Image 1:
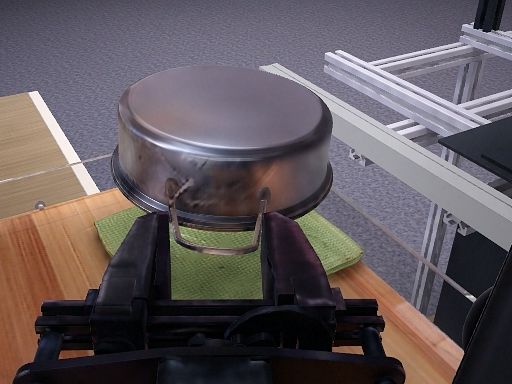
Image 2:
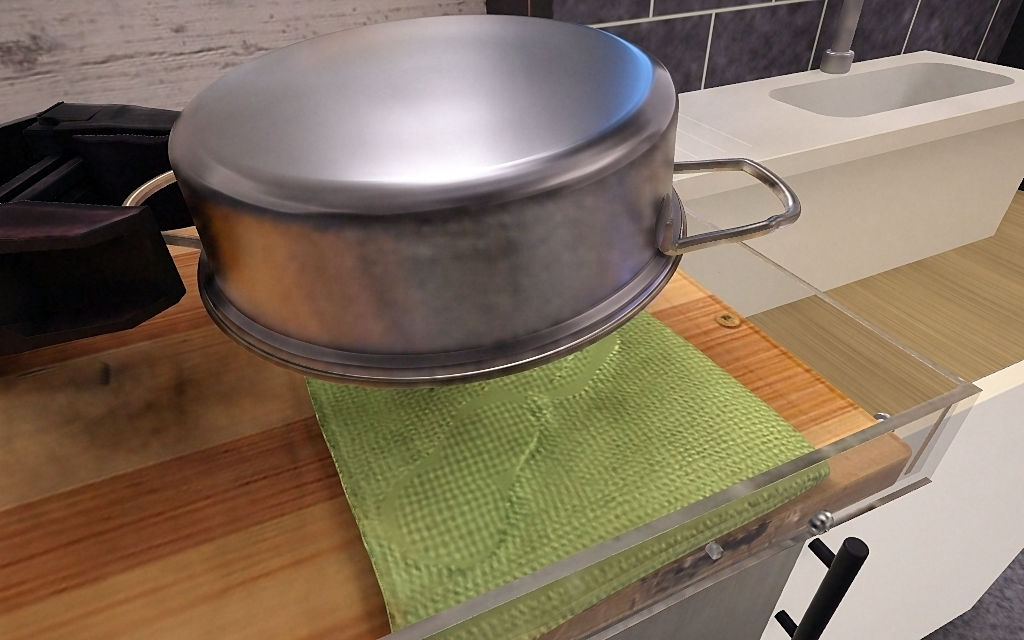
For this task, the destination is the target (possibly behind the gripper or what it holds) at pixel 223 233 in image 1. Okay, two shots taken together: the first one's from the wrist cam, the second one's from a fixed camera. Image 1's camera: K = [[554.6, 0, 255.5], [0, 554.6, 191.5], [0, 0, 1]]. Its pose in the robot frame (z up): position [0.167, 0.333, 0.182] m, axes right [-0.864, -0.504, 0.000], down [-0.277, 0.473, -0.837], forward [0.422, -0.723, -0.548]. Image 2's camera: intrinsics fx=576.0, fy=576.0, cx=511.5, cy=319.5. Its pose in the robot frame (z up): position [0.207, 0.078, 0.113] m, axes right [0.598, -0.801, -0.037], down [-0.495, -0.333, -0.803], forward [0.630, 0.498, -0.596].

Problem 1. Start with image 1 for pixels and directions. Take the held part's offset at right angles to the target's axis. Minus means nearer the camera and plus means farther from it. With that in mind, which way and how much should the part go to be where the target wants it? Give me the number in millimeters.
+17 mm
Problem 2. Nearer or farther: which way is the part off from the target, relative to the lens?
Nearer
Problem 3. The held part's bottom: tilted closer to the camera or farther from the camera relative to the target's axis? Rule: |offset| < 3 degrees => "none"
none
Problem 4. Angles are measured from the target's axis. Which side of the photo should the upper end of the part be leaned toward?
The left.
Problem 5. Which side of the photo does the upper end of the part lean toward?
The right.
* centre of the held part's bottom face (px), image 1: (222, 163)
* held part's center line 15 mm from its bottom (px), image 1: (224, 133)
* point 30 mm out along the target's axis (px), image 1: (221, 184)
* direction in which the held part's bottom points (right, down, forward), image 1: [-0.09, 0.83, 0.55]
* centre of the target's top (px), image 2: (528, 392)
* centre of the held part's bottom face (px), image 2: (445, 218)
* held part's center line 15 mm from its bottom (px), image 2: (434, 152)
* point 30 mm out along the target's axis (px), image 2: (525, 299)
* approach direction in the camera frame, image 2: [0.04, 0.80, 0.60]
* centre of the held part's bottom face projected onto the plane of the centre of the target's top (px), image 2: (465, 394)
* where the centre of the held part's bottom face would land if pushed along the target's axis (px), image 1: (226, 254)
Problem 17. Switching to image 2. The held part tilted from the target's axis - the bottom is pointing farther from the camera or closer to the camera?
farther
